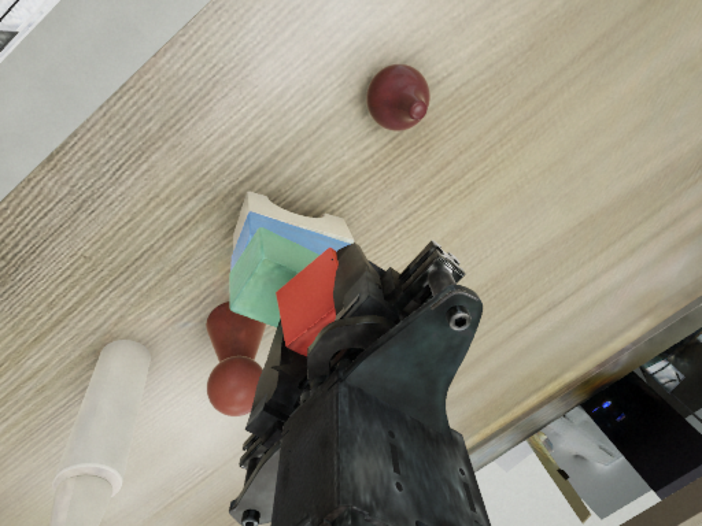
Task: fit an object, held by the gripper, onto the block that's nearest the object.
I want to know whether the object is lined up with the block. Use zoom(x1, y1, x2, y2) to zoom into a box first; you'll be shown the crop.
zoom(190, 110, 500, 420)
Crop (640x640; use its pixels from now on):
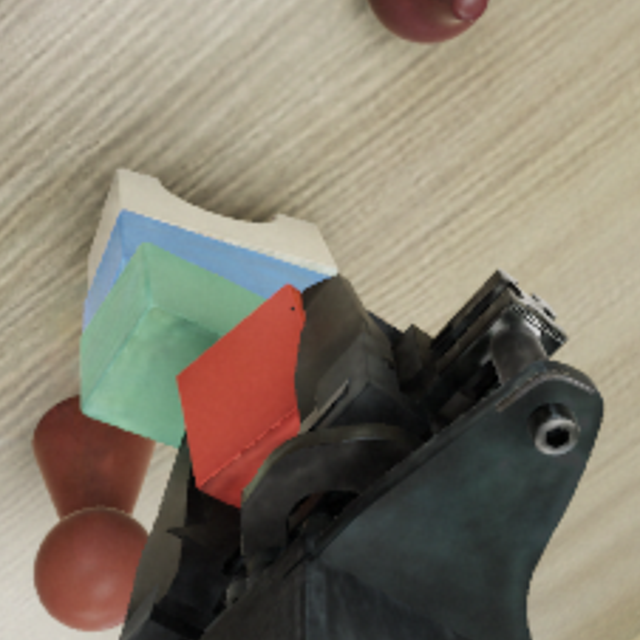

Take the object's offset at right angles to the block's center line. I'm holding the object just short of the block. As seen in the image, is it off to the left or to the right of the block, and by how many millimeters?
To the right, 11 mm

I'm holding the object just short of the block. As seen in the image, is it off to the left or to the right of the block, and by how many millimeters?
To the right, 11 mm

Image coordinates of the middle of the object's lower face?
[281, 363]

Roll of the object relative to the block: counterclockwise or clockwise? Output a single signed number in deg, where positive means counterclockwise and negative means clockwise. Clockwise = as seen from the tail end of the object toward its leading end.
-11

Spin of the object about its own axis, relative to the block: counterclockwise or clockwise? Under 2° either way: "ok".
Clockwise

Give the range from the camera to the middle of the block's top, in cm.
19.3 cm

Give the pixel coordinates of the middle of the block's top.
[237, 411]

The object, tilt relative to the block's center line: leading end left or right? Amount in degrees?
1° left

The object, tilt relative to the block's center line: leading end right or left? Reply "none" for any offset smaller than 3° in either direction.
none

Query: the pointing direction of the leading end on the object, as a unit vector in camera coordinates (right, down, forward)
[-0.25, -0.59, 0.76]

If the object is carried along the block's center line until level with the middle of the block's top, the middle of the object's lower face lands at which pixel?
[276, 349]

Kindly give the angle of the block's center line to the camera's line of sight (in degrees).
37

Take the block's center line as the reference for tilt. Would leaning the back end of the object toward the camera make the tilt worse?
No

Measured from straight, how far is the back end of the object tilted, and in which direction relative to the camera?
7°, away from the camera

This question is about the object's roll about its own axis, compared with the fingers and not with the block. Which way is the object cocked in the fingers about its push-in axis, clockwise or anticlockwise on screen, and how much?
clockwise, 9°

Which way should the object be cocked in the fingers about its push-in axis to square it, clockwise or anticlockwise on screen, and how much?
anticlockwise, 9°

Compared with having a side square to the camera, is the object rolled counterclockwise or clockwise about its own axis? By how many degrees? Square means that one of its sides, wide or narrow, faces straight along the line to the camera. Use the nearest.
30° counterclockwise

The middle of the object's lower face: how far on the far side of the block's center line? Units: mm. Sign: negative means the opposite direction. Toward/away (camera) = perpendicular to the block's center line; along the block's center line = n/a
-12

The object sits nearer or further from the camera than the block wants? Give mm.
Nearer, 12 mm.

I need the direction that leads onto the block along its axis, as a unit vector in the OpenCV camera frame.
[-0.22, -0.50, 0.84]
